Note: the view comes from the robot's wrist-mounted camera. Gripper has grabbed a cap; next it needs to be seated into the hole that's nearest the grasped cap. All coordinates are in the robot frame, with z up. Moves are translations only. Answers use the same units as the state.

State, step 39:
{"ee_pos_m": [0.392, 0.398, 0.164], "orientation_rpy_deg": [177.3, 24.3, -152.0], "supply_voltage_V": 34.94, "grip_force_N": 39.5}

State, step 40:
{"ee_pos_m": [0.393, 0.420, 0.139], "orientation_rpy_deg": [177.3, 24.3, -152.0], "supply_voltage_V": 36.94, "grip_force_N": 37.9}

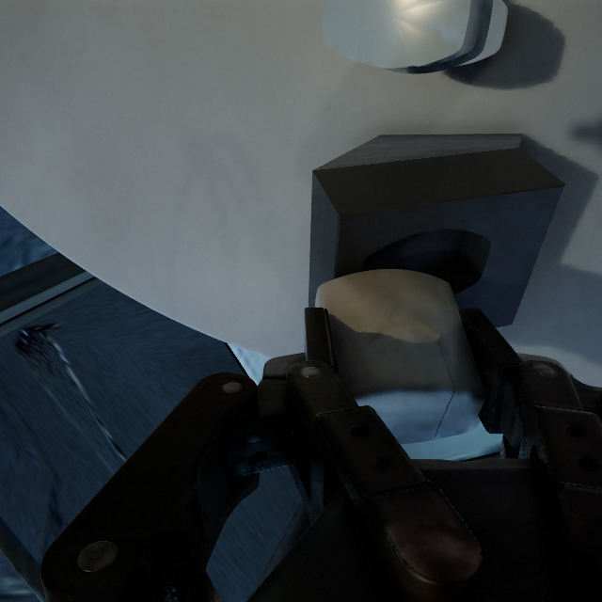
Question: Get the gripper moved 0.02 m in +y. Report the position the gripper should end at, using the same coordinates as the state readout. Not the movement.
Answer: [0.393, 0.440, 0.139]
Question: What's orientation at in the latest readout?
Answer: [177.3, 24.3, -152.0]
